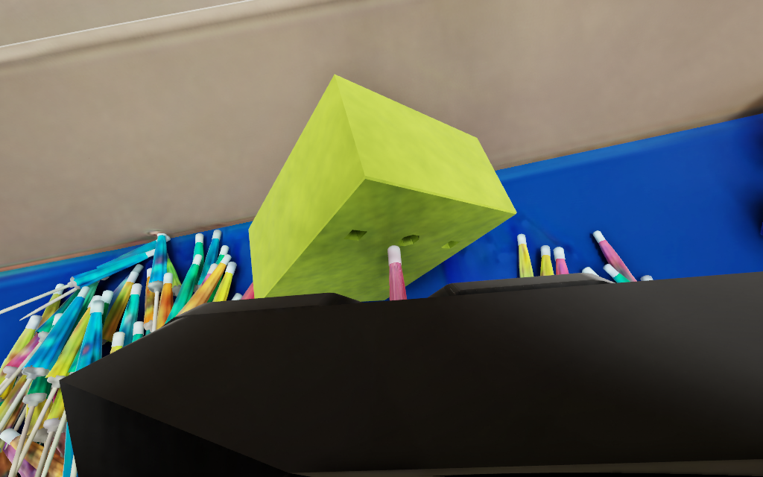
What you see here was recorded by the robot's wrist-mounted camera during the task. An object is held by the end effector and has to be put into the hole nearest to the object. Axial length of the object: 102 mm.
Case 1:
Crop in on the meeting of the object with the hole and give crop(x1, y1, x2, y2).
crop(320, 210, 430, 320)
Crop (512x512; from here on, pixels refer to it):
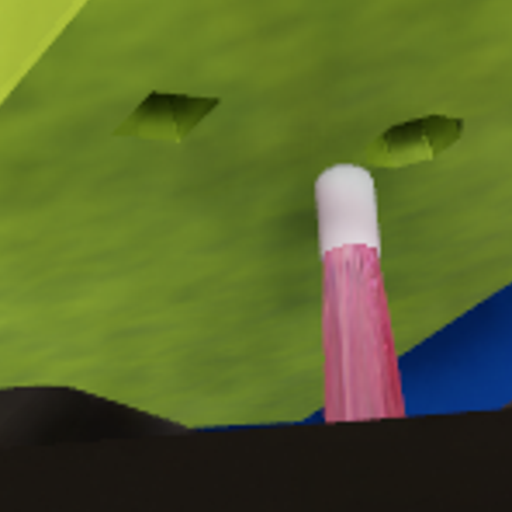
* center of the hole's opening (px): (413, 142)
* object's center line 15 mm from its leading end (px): (357, 331)
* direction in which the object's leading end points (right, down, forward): [-0.06, -0.85, 0.52]
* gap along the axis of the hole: 0.003 m
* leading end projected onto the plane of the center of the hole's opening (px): (334, 145)
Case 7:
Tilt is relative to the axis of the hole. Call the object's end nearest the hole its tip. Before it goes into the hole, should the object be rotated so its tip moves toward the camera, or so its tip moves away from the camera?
It should be rotated so its tip moves toward the camera.
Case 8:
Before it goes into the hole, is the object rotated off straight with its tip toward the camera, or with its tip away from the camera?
It's rotated with its tip away from the camera.
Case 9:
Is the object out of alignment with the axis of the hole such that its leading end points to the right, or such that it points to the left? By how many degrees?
10° right
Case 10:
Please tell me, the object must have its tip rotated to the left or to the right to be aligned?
To the left.
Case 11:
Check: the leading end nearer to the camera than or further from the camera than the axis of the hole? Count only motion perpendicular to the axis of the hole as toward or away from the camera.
nearer
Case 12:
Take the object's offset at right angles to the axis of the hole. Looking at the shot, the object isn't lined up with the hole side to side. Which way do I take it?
Right
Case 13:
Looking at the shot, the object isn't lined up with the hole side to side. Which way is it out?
Left
